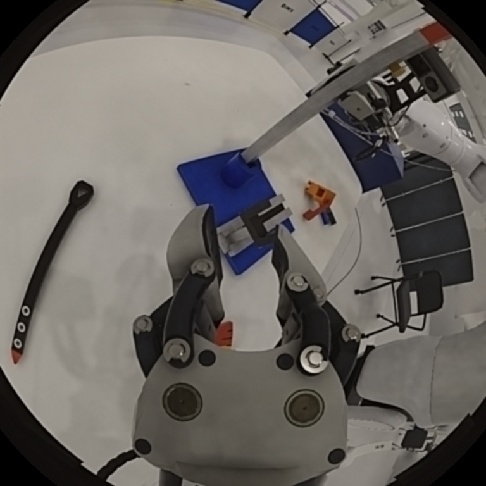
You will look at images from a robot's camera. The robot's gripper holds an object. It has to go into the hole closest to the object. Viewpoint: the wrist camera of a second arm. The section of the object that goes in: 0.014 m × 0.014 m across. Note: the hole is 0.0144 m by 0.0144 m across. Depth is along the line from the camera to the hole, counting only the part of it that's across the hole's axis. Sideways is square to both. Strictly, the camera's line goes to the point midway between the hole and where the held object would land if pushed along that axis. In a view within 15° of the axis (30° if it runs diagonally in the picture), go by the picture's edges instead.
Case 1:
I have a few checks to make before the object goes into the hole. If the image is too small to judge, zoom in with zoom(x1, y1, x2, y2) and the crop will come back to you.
zoom(200, 110, 300, 210)
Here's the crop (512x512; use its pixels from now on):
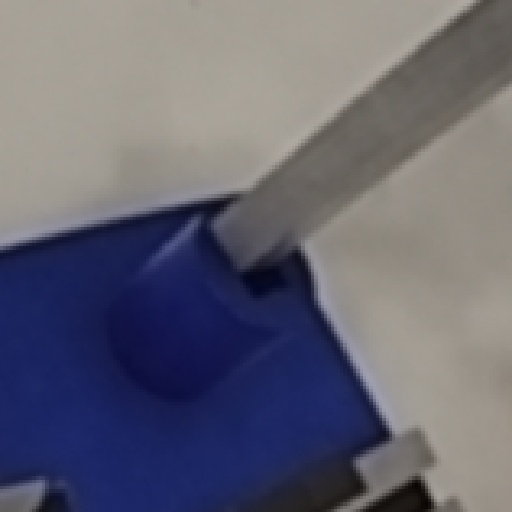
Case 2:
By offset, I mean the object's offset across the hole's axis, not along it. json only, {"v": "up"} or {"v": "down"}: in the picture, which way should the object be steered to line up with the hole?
{"v": "down"}
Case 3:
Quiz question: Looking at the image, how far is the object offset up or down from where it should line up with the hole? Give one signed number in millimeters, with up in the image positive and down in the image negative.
+6.1 mm
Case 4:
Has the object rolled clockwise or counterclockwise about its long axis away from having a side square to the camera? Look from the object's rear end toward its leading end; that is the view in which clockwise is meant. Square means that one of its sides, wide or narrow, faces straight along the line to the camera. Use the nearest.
Clockwise
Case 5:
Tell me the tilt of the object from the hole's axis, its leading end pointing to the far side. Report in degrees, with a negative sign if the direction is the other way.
-1.9
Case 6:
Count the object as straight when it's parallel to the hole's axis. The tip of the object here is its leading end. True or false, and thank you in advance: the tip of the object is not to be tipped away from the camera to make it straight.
False
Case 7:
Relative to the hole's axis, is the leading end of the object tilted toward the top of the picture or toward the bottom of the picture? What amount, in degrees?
Down, 0.5°
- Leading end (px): [242, 245]
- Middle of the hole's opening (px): [258, 265]
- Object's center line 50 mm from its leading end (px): [389, 124]
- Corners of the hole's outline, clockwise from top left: [221, 243], [263, 233], [294, 286], [253, 298]
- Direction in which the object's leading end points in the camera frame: [-0.59, 0.25, 0.77]
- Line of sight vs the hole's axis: 51.3°
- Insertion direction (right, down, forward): [-0.58, 0.22, 0.79]
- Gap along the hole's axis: 0.9 mm
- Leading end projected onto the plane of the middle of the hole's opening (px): [239, 247]
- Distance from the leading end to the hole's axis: 6.2 mm
